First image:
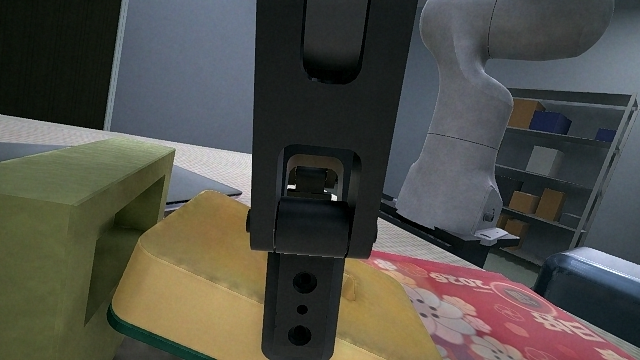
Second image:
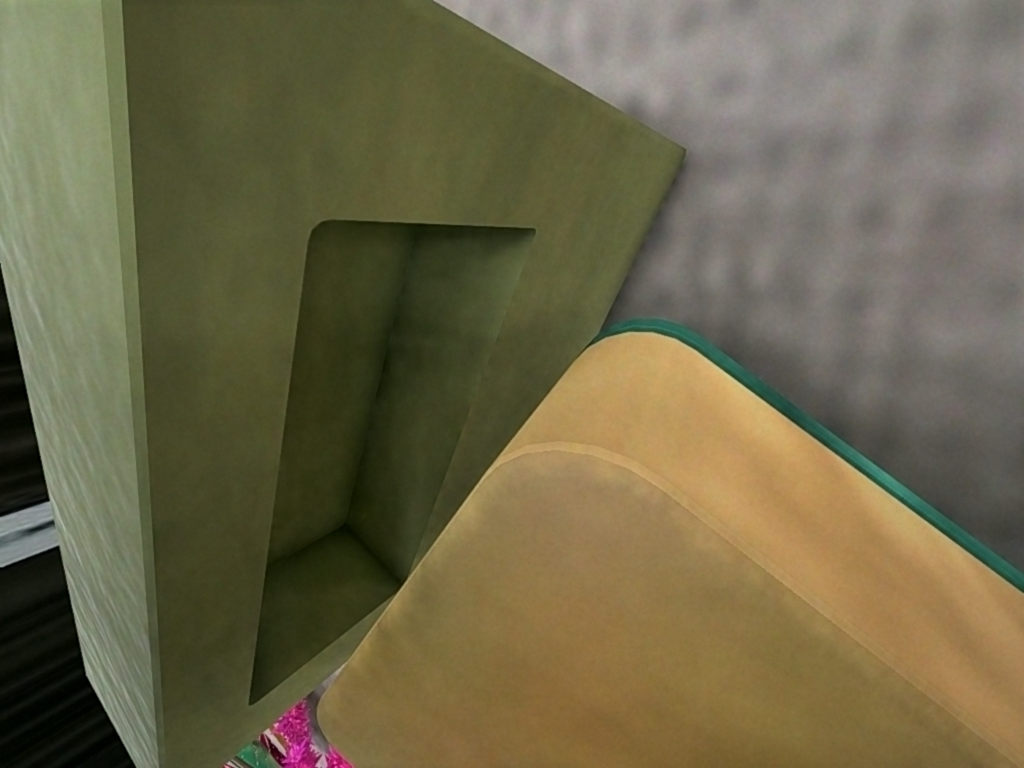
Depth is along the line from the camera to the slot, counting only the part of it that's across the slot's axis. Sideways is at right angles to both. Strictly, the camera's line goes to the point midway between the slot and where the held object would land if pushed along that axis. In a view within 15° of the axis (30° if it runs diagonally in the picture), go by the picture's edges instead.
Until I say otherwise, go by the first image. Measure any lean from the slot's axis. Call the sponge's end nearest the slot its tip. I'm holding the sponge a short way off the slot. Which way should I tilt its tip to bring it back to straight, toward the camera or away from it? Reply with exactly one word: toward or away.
toward
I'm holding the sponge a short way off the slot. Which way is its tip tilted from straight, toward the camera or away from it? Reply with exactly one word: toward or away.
away
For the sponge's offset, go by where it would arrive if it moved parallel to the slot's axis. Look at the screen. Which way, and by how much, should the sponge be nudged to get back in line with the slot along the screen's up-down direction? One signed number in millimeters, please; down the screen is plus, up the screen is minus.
-0.7 mm
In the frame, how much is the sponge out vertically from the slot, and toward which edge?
0.7 mm, toward the bottom edge
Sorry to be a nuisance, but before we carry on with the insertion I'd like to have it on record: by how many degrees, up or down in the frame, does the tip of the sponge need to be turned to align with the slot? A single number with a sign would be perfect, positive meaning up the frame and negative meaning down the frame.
-16°
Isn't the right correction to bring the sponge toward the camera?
Yes
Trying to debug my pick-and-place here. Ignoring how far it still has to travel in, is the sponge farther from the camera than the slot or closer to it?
Farther
